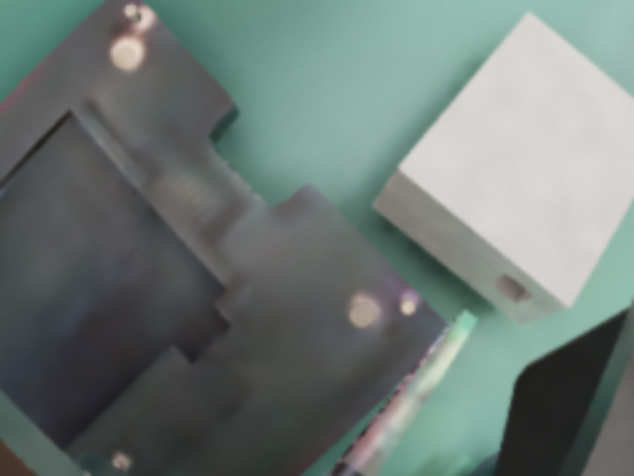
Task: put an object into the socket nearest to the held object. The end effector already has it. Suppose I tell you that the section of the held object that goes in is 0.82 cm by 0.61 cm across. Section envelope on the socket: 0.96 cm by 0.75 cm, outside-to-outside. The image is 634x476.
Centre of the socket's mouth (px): (511, 289)
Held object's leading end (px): (465, 318)
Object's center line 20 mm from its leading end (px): (409, 399)
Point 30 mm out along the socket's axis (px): (431, 405)
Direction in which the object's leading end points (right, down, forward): [0.57, -0.70, 0.42]
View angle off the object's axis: 69.7 deg
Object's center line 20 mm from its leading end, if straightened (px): (408, 399)
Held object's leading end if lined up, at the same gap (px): (480, 334)
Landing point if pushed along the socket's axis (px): (497, 273)
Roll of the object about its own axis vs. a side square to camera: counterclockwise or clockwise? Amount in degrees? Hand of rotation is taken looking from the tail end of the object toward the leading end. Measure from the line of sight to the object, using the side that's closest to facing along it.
Can't tell exactly from this view: somewhere between 14.0 deg clockwise and 16.0 deg counterclockwise. A closer look or another angle would help.
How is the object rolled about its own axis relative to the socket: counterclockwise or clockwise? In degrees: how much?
Unclear from this view: probably between 9.0 deg clockwise and 20.0 deg counterclockwise. I'd look again from closer, or from another side.
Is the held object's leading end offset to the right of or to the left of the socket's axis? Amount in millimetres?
Left, 4.4 mm
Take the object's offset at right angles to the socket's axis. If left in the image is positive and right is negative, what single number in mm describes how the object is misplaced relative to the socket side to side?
+4.4 mm
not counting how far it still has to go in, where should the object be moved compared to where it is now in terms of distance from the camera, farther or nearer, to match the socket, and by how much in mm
farther, 2.9 mm
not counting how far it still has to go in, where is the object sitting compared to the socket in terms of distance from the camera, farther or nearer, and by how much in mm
nearer, 2.9 mm
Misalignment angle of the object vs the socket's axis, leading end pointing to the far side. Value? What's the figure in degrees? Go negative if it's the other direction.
+1.2
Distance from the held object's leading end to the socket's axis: 5.3 mm
